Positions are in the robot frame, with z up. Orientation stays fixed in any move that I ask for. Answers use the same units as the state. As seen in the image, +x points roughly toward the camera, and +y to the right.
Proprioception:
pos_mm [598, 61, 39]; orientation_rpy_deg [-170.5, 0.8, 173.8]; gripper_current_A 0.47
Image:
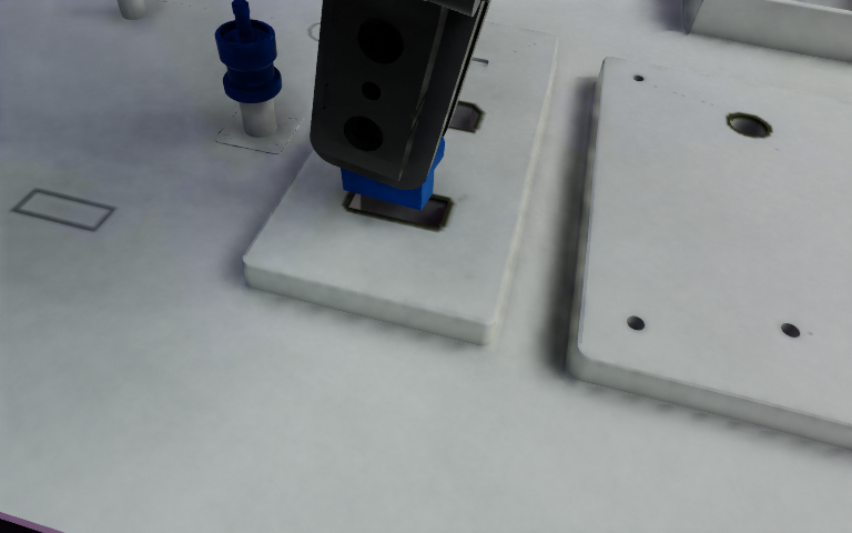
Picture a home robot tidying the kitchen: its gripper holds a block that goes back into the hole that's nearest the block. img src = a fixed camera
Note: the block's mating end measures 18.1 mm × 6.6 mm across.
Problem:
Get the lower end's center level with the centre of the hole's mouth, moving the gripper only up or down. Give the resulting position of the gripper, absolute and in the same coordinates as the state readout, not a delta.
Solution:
[598, 61, 35]
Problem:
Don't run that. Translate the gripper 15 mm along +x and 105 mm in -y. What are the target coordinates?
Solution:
[613, -44, 39]
